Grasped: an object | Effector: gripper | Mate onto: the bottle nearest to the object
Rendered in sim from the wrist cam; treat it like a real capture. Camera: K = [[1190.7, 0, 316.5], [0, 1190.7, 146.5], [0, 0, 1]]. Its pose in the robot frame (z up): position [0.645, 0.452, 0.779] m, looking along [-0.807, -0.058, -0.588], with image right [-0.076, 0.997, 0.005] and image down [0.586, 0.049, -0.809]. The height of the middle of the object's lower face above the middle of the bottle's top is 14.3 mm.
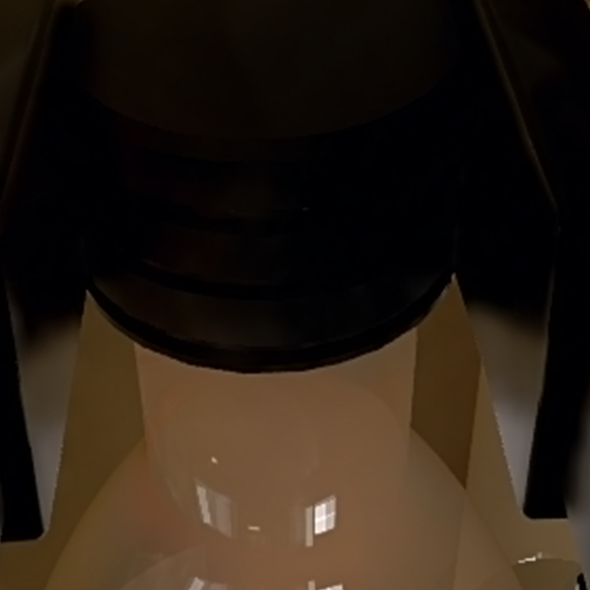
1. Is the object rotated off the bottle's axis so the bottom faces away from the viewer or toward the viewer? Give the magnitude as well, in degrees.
2 degrees toward
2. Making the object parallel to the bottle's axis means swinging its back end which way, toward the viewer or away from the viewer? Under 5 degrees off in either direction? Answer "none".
none
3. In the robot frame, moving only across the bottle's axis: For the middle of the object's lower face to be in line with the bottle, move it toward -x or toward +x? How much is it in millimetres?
4.8 mm -x
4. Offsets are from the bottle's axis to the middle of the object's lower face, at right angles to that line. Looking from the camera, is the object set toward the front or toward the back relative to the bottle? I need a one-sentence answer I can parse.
It is set toward the front.
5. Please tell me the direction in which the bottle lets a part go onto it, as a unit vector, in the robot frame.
[0.00, 0.00, -1.00]
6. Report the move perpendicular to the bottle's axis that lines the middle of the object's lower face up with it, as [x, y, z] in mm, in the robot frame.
[-4.8, -0.2, 0.0]
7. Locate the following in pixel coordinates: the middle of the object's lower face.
[269, 239]
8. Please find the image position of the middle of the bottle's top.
[276, 326]
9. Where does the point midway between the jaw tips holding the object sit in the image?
[263, 59]
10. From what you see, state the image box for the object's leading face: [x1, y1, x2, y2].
[78, 134, 458, 375]
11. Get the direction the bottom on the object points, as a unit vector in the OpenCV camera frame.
[0.00, 0.82, 0.57]
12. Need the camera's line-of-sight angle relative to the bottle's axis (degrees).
45
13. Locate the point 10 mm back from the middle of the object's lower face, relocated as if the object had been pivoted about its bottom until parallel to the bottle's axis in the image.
[267, 135]
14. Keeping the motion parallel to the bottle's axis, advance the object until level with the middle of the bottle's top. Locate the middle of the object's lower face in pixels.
[272, 366]
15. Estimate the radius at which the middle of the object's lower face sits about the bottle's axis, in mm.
4.8
